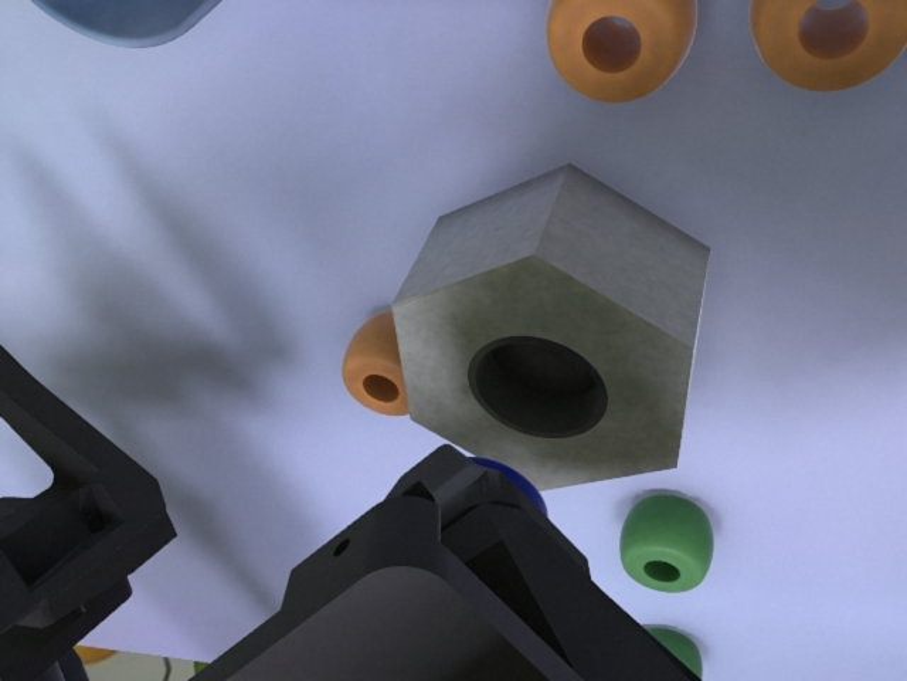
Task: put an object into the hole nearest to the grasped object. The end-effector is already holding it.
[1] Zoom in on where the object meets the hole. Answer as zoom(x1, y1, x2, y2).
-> zoom(360, 330, 650, 620)
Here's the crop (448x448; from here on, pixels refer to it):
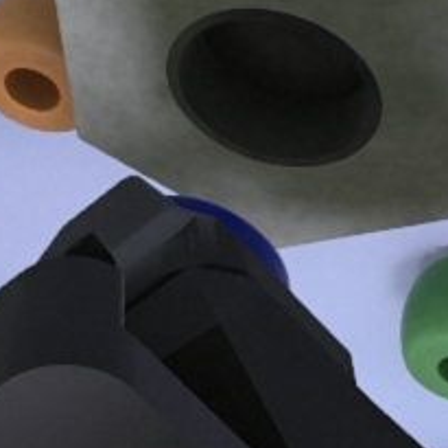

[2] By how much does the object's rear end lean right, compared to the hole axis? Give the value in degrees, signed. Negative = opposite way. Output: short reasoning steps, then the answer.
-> Leading end at (213, 248)
10 mm back along its center line: (184, 302)
If it were straight, that would be at (195, 304)
The difference has a component of 10.9 px left
At about 7.2 px/mm, that's 10.9 / 7.2 = 1.5 mm
Its rear end leans asin(1.5 / 10) = 9° that way, so its leading end points right
=> -9

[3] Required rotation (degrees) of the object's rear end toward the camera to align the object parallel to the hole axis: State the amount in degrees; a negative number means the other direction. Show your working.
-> If it were straight, the object would be seen about 54° from end-on
It's seen about 59° from end-on
Its rear end leans 59 - 54 = 5° away from the camera, so its leading end points toward the camera
=> +5

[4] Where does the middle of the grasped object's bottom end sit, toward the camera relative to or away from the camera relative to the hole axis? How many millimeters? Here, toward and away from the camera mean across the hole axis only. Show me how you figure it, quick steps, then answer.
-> Leading end at (213, 248), hole at (272, 91)
Gap along the axis ≈ 25.7 mm
Pushed straight in, it lands at (256, 120)
Its miss has a component of 32.5 px away from the camera
Scale that way ≈ 4.31 px/mm
Offset = 32.5 / 4.31 = 7.5 mm
=> away, 7.5 mm

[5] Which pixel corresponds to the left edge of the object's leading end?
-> (138, 209)

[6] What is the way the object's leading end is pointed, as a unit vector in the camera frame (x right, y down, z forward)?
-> [0.45, -0.65, 0.61]

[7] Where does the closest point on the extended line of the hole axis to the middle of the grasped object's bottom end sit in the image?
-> (229, 220)
